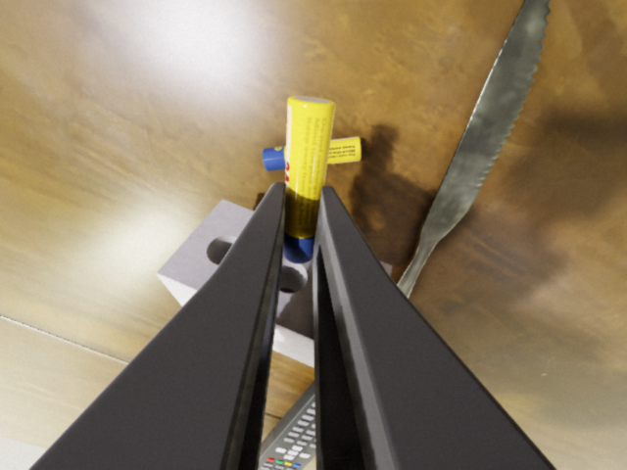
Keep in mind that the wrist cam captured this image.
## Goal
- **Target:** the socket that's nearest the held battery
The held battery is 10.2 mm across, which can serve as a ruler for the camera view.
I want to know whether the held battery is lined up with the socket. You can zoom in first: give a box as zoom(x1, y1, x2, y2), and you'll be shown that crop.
zoom(180, 140, 360, 320)
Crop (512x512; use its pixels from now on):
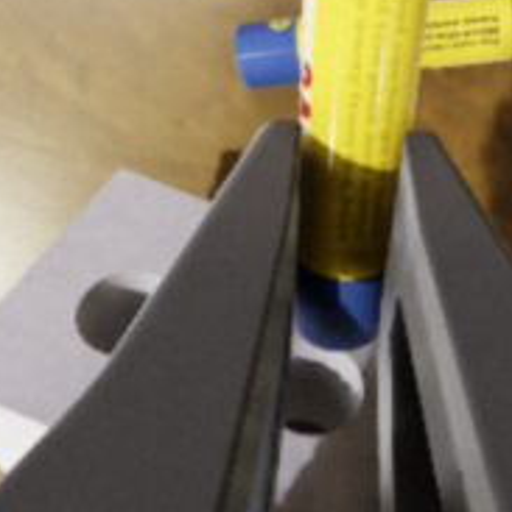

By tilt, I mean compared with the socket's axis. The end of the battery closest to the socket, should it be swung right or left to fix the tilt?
It should be swung left.

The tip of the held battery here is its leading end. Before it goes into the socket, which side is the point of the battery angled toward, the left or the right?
It's angled toward the right.

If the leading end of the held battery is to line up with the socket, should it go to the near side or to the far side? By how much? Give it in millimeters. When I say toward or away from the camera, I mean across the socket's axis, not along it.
0.5 mm to the near side

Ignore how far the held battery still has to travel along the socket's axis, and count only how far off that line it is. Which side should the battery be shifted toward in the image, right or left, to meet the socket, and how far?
Left, 1.6 mm

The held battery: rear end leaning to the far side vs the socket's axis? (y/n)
yes

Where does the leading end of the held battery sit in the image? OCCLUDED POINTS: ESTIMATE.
(337, 328)

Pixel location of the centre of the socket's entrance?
(311, 386)

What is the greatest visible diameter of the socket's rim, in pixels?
104

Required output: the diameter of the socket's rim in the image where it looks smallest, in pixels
94

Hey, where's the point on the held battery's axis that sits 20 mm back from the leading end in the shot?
(351, 172)

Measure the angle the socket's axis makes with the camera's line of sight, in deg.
26

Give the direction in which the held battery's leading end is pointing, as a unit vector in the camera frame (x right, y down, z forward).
[-0.10, 0.80, 0.59]

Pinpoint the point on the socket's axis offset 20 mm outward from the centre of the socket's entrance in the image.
(327, 302)

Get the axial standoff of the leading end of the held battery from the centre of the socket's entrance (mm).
14.4

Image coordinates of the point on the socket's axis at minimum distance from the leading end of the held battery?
(322, 329)

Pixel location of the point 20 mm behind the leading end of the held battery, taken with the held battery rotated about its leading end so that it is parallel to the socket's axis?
(363, 214)

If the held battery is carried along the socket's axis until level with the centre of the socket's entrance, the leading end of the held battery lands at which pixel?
(324, 385)
